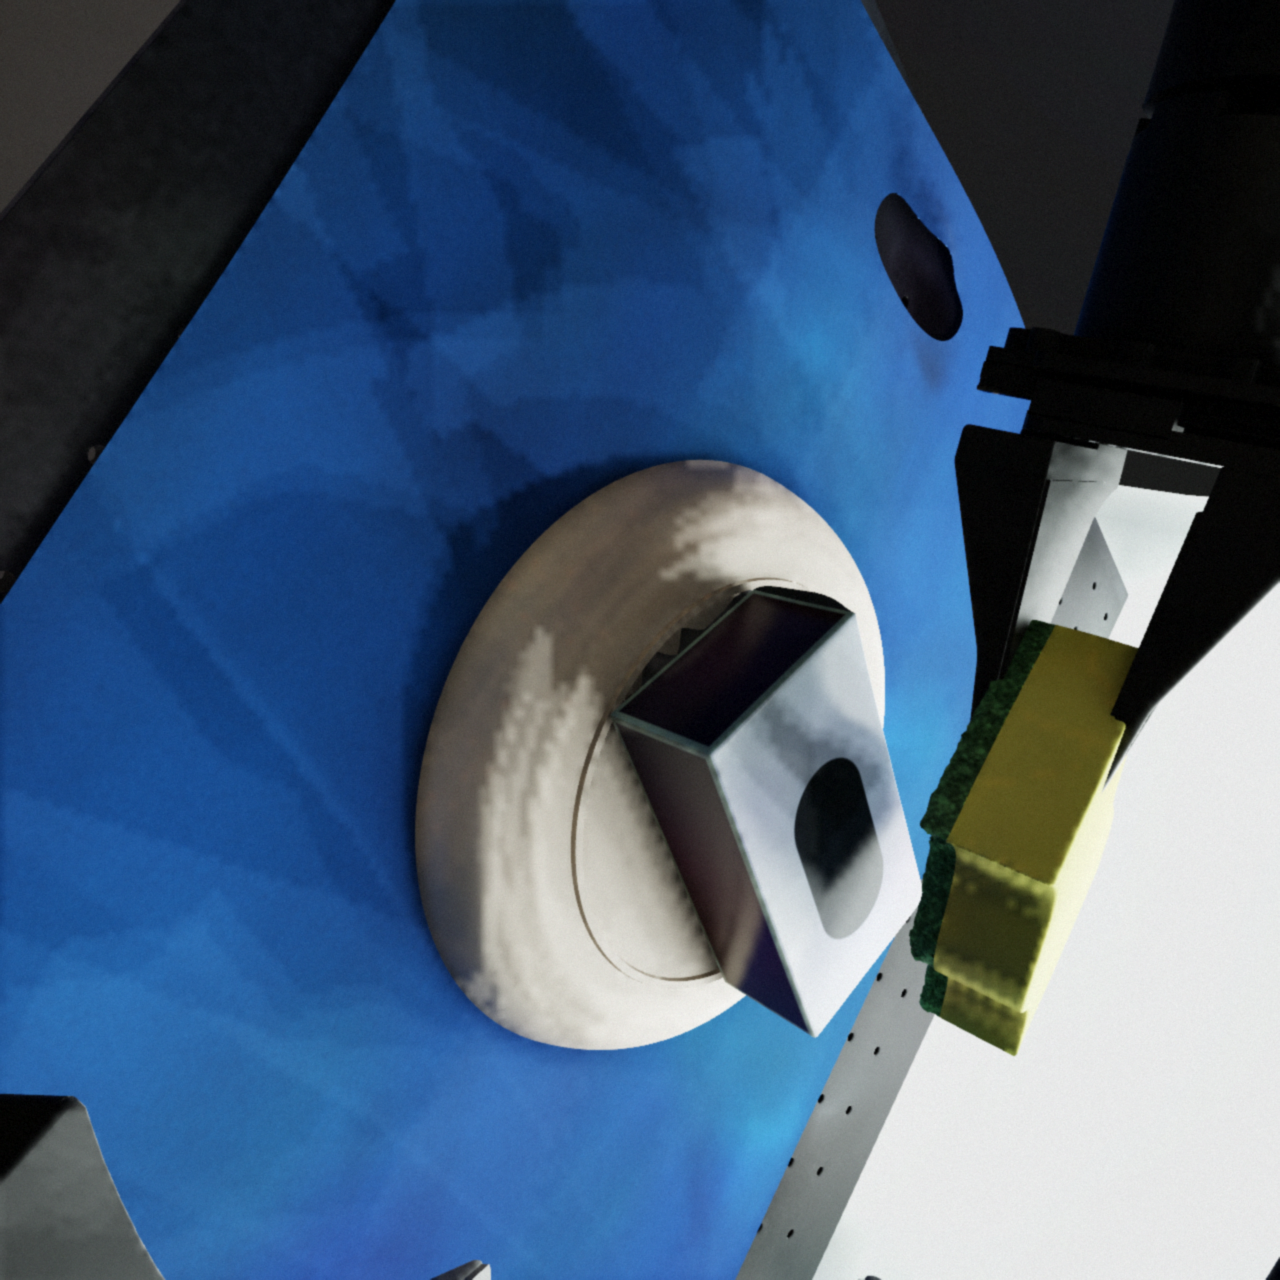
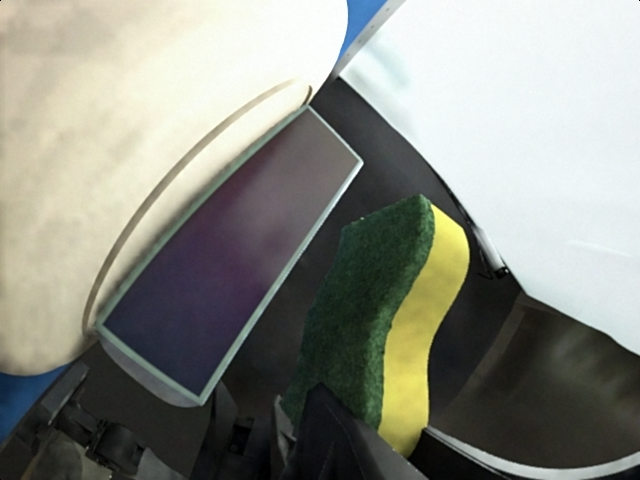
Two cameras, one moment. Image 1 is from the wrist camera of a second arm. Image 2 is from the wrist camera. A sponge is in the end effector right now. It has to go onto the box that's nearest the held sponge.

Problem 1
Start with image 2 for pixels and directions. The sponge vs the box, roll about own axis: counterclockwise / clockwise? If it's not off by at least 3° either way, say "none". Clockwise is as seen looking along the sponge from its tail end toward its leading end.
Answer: Counterclockwise
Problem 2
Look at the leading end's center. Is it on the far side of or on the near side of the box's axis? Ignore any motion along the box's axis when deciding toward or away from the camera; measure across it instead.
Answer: Near side
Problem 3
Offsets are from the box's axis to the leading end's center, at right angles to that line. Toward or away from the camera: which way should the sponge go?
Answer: Away from the camera
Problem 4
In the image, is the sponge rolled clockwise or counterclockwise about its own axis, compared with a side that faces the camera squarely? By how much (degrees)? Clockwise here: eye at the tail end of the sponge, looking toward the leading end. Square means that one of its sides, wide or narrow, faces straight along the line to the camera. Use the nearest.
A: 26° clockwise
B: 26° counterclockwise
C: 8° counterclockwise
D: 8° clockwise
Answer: D
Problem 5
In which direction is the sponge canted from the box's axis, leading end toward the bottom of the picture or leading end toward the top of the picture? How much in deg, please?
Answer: 15° down
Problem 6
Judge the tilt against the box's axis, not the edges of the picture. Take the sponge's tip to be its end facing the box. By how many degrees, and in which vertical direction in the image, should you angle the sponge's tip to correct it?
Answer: 15° up
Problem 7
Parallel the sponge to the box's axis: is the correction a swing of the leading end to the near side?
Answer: Yes
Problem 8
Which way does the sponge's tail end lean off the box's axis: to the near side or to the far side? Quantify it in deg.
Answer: 2° to the near side
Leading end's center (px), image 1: (965, 821)
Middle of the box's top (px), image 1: (835, 838)
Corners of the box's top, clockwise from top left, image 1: (709, 755), (859, 610), (927, 898), (815, 1041)
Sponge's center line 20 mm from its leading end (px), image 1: (1041, 852)
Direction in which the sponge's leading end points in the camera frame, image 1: [-0.80, -0.30, 0.51]
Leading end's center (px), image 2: (337, 317)
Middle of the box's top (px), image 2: (267, 270)
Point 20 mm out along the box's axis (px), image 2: (301, 297)
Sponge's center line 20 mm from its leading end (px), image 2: (375, 331)
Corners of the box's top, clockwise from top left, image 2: (299, 206), (365, 162), (203, 409), (182, 369)
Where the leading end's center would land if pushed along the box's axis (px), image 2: (281, 270)
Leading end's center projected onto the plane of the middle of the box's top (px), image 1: (870, 785)
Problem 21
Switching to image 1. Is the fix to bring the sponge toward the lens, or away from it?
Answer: Toward the lens, 7.4 mm.
